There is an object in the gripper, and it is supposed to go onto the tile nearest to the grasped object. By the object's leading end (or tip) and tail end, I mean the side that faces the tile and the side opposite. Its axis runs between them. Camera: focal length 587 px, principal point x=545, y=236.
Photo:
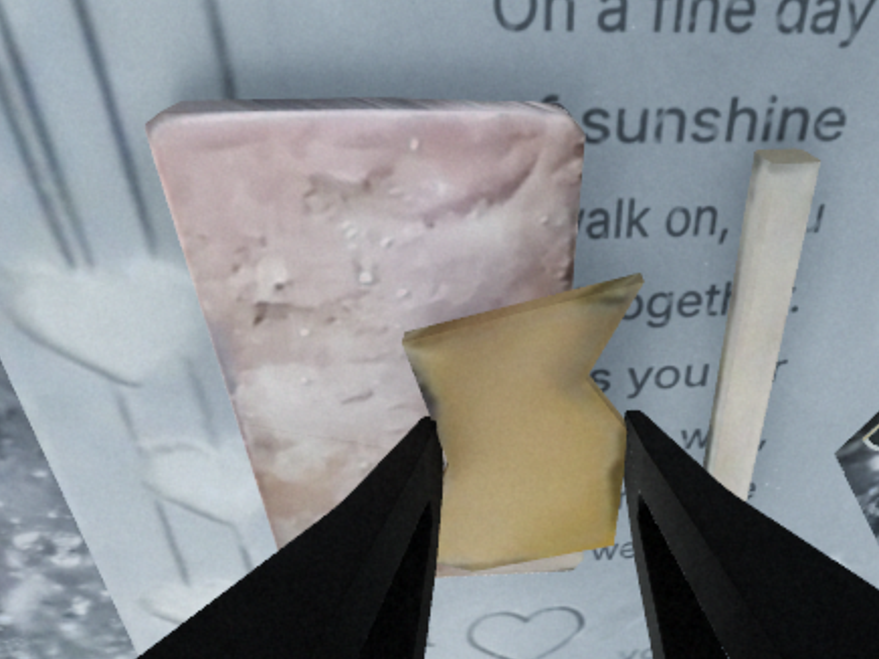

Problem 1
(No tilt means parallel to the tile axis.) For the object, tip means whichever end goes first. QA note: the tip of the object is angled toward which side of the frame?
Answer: Right
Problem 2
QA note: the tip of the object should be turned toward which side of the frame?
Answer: Left
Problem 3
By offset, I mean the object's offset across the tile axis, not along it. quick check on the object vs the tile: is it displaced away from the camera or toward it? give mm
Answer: away from the camera, 4.2 mm
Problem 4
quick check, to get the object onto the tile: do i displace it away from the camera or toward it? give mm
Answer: toward the camera, 4.2 mm
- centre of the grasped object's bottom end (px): x=514, y=434
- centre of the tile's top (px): x=414, y=398
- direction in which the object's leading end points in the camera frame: [-0.04, -0.44, 0.90]
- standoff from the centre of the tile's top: 5.6 mm
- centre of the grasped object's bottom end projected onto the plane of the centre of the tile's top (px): x=513, y=413
